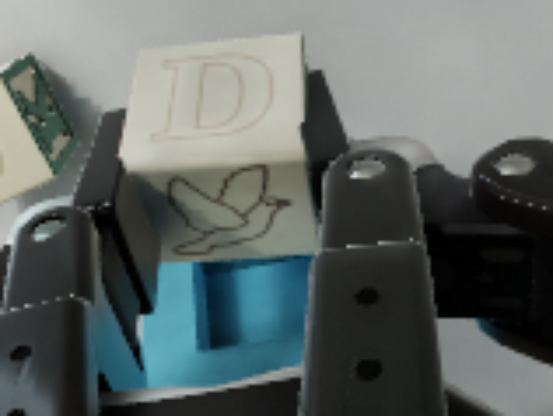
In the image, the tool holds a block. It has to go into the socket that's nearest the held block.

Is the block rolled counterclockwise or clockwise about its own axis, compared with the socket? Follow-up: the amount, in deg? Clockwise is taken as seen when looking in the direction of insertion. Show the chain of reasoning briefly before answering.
Across its leading end, its midline runs from (168, 205) to (321, 193)
Matched to the socket, that would run from (168, 214) to (319, 184)
So it's rolled about 8° clockwise
Answer: 8° clockwise
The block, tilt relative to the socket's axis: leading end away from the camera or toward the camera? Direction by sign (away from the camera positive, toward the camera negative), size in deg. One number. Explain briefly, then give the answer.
If it were straight, the block would be seen about 45° from end-on
It's seen about 38° from end-on
Its rear end leans 45 - 38 = 7° toward the camera, so its leading end points away from the camera
Answer: 7
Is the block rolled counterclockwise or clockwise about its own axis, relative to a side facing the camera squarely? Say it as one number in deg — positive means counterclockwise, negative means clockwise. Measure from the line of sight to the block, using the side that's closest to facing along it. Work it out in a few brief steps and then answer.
Across its leading end, its midline runs from (168, 205) to (321, 193)
Square to the camera, that would run from (169, 220) to (318, 179)
So it's rolled about 14° clockwise
Answer: -14
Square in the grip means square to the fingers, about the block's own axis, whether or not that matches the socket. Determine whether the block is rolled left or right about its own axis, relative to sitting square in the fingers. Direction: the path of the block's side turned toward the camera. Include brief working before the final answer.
Across its leading end, its midline runs from (168, 205) to (321, 193)
Square in the fingers, that would run from (168, 213) to (320, 185)
So it's rolled about 8° left
Answer: left
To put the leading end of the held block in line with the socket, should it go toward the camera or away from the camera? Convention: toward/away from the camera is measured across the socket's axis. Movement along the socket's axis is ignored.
toward
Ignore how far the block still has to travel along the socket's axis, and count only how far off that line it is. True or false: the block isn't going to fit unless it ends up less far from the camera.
True
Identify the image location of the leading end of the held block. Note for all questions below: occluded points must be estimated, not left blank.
(243, 199)
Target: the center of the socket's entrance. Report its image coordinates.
(265, 280)
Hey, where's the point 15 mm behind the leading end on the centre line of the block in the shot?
(230, 150)
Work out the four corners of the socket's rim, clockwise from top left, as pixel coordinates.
(190, 241), (325, 214), (351, 323), (197, 352)
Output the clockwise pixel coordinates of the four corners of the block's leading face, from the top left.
(175, 150), (318, 137), (323, 257), (161, 267)
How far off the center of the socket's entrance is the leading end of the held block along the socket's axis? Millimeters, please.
22.4 mm
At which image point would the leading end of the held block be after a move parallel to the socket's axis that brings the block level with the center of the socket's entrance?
(263, 268)
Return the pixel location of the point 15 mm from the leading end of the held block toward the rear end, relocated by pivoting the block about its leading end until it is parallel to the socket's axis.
(228, 144)
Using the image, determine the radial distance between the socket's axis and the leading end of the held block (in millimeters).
3.3
